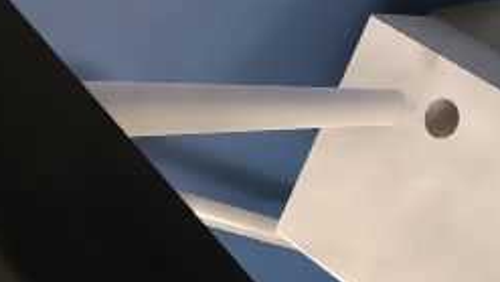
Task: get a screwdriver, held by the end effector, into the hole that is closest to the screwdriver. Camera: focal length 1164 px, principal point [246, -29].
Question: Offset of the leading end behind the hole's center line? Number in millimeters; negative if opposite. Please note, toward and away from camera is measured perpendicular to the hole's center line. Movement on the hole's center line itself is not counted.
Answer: 1.8

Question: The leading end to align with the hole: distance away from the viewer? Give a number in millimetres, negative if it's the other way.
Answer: -1.8

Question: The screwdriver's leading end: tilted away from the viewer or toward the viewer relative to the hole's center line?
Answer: Away

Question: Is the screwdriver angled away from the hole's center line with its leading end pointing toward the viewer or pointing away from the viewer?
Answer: Away

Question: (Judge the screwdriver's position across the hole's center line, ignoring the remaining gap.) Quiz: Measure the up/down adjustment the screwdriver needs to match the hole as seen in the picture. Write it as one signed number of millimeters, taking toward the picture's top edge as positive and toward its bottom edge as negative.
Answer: -2.5 mm

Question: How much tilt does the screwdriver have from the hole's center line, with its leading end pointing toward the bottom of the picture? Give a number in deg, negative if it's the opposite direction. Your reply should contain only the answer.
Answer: 2

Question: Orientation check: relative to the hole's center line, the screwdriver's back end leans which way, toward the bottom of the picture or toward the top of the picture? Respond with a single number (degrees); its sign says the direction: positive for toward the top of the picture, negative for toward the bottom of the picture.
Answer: 2
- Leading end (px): [412, 106]
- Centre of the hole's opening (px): [441, 118]
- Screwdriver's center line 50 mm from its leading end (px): [277, 106]
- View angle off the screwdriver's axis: 22 deg
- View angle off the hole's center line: 27 deg
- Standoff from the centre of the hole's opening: 6.8 mm
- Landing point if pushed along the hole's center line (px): [430, 105]
